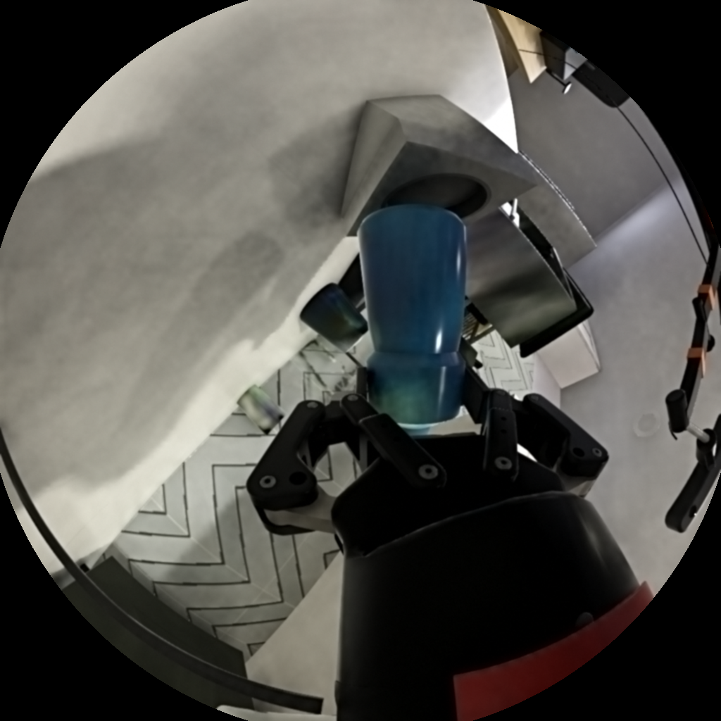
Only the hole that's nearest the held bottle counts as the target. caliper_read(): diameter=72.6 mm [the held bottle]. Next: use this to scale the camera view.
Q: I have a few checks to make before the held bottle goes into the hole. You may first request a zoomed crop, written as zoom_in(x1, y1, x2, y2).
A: zoom_in(170, 80, 540, 450)
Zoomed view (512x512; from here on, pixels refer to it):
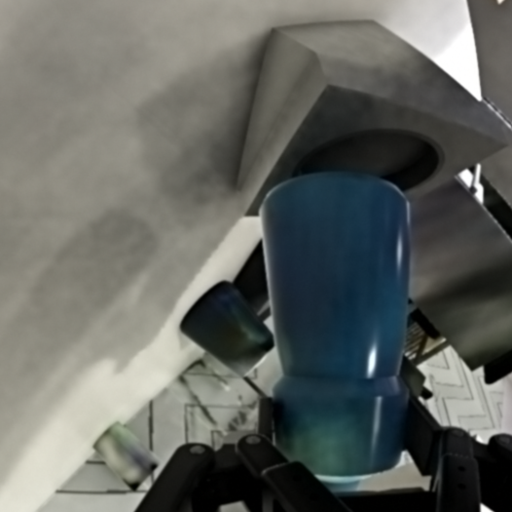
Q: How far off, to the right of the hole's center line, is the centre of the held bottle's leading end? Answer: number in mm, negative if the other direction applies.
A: -21
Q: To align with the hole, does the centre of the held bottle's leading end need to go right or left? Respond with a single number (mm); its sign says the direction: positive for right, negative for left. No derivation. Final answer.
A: +21
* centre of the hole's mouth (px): [369, 172]
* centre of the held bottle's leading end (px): [334, 202]
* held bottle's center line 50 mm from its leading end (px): [339, 302]
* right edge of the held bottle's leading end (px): [405, 199]
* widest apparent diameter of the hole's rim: 143 px
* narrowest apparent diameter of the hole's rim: 65 px
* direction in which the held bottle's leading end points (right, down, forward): [-0.02, -0.99, -0.11]
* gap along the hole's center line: 16 mm
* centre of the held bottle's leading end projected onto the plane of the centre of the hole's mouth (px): [328, 175]
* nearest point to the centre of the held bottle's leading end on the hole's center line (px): [376, 199]
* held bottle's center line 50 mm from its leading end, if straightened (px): [353, 301]
